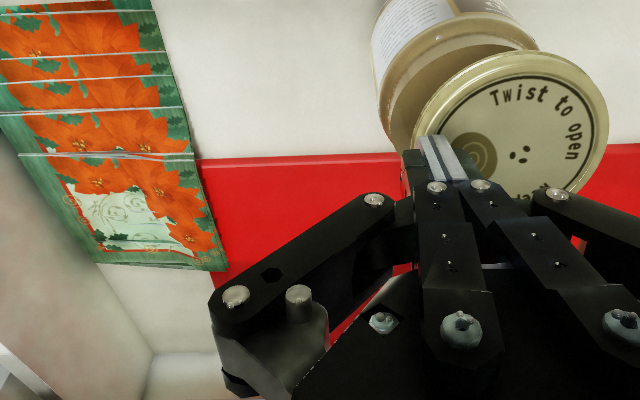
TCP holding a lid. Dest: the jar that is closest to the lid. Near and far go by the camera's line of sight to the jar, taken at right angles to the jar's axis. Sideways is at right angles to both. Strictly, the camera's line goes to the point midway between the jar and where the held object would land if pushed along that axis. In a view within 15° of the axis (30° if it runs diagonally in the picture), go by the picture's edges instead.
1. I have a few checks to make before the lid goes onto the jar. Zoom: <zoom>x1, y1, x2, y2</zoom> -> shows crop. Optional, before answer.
<zoom>320, 0, 640, 320</zoom>
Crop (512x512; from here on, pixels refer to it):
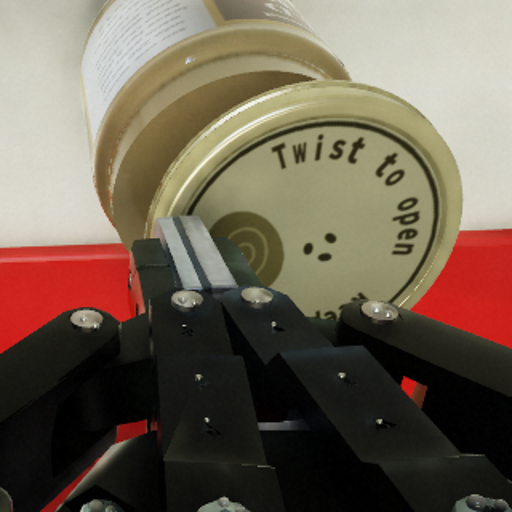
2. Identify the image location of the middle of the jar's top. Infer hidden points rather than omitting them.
(238, 193)
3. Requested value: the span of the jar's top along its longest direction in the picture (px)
271 px
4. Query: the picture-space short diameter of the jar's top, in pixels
204 px
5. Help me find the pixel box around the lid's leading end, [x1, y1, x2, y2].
[144, 79, 448, 349]
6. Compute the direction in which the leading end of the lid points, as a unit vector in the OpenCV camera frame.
[0.02, -0.55, 0.84]
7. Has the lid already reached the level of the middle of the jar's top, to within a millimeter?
no
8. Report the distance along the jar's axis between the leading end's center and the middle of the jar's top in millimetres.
15.4 mm
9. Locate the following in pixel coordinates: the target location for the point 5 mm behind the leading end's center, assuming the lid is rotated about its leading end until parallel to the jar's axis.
(298, 242)
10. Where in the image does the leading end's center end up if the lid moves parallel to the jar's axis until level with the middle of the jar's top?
(275, 196)
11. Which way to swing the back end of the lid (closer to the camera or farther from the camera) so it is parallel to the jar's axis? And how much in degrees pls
farther, 8°
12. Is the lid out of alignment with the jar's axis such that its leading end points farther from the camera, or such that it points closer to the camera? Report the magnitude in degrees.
farther, 8°
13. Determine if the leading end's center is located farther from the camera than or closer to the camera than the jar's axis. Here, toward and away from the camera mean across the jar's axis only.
farther
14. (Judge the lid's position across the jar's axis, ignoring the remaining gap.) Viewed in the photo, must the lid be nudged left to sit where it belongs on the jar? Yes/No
Yes
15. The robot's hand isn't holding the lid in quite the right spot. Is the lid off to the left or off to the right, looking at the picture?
It's off to the right.
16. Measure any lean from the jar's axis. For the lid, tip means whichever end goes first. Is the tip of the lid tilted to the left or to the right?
The tip is tilted to the left.
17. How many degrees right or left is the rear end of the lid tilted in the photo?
5° right.
